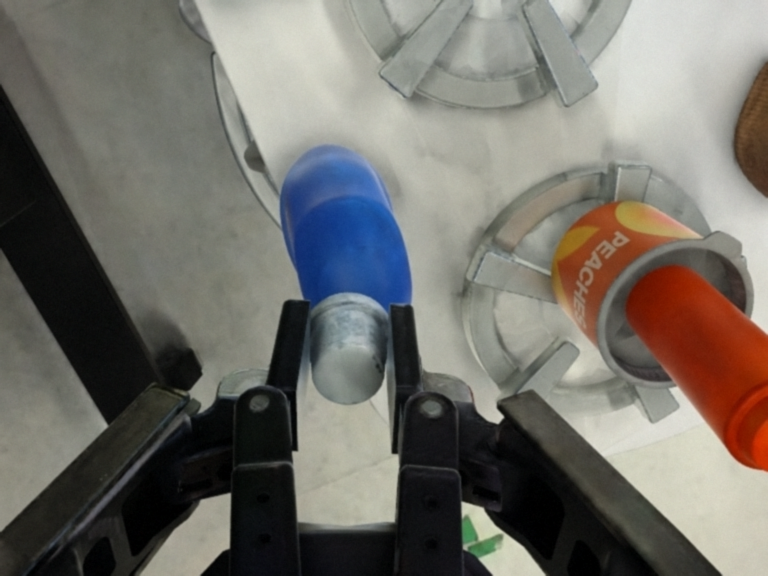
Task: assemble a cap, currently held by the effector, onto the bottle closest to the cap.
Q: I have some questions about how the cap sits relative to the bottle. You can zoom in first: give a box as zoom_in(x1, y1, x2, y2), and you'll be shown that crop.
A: zoom_in(230, 220, 400, 390)
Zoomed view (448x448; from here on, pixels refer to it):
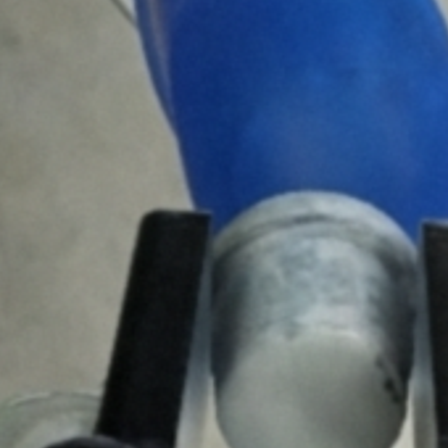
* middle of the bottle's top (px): [349, 218]
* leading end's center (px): [312, 293]
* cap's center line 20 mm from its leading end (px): [311, 387]
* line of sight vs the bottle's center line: 21 deg
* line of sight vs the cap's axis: 28 deg
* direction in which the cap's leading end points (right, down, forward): [-0.04, -0.42, 0.91]
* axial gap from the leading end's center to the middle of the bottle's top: 30 mm
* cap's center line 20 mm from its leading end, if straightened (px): [329, 369]
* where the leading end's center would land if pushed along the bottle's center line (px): [290, 200]
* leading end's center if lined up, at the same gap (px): [377, 313]

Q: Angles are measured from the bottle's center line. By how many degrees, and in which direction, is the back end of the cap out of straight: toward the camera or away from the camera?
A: 4°, away from the camera

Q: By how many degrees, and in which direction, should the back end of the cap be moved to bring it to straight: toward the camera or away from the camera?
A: 4°, toward the camera

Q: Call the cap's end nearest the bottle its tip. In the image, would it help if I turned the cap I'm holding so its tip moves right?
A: No

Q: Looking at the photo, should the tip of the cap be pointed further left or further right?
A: It should be pointed further left.

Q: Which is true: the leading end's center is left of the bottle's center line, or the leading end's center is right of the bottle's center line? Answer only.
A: left

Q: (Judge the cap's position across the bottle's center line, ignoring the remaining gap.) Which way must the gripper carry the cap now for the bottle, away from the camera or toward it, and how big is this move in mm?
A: Away from the camera, 4 mm.
